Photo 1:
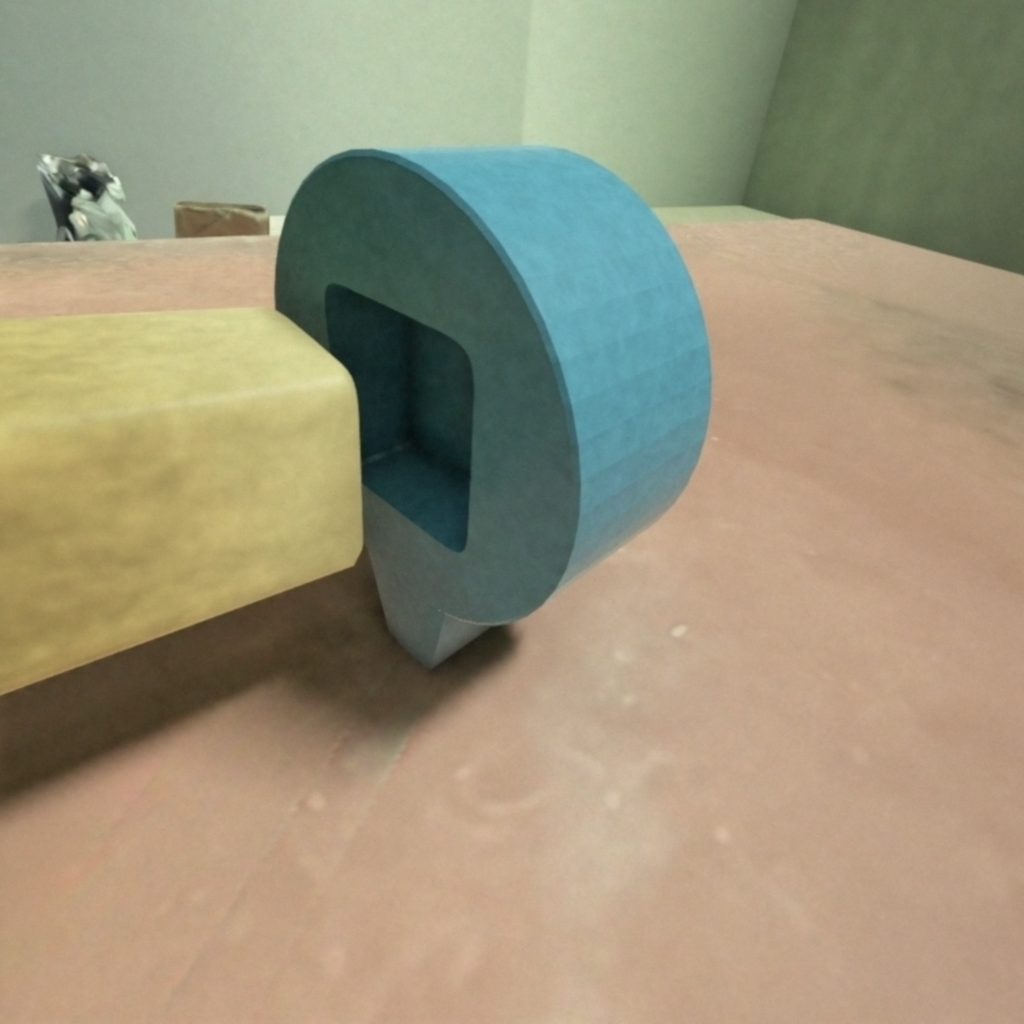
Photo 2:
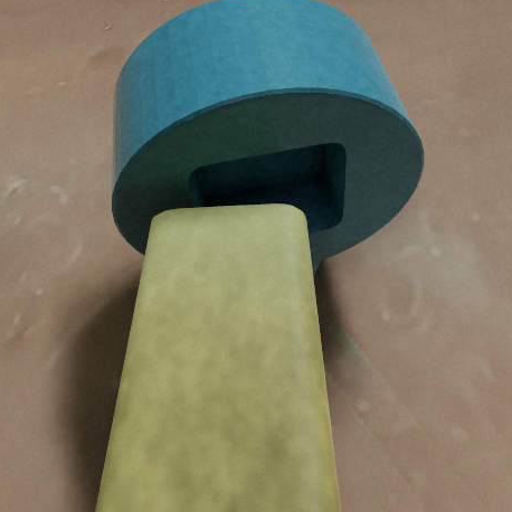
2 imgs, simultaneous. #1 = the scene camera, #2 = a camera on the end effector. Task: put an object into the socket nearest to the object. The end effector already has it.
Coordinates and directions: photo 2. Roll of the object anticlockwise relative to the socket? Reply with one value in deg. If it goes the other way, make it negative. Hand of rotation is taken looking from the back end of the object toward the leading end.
1

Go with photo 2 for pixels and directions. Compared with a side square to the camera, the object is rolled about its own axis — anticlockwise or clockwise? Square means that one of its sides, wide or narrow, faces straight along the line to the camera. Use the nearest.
anticlockwise

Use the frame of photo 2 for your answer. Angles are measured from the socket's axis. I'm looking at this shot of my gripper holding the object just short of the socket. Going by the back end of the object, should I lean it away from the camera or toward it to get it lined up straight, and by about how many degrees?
Away from the camera, 4°

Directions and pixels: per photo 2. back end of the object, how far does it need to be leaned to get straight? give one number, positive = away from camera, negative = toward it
+4°

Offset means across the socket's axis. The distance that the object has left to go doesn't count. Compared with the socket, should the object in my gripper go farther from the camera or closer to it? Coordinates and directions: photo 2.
It should go closer to the camera.

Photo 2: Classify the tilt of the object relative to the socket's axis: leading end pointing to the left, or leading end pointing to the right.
right

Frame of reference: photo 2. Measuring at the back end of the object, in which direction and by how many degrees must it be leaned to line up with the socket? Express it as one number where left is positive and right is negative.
-9°

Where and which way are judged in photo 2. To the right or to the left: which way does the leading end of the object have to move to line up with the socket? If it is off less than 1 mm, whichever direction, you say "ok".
right

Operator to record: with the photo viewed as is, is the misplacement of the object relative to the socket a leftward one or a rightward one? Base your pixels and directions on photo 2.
Leftward

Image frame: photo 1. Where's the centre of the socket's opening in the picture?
(395,421)

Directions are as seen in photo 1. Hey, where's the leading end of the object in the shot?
(322,433)

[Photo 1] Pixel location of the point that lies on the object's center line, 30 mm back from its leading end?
(132,471)

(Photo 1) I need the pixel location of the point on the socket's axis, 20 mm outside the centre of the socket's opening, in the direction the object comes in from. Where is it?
(289,460)

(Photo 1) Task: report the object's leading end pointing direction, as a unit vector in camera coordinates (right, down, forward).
[0.80, -0.26, 0.54]

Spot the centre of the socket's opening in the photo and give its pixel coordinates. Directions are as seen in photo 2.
(271,200)

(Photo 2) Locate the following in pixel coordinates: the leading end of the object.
(235,245)

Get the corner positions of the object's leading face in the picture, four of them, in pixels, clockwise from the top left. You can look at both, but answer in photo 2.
(151,206), (301,198), (308,279), (180,284)

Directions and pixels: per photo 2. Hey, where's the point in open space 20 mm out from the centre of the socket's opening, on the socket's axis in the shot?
(287,273)

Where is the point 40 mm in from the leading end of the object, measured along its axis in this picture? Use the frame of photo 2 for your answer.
(230,423)

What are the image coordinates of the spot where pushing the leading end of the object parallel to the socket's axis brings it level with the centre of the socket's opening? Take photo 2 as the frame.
(230,218)

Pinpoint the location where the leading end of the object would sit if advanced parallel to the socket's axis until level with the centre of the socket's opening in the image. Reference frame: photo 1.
(359,420)
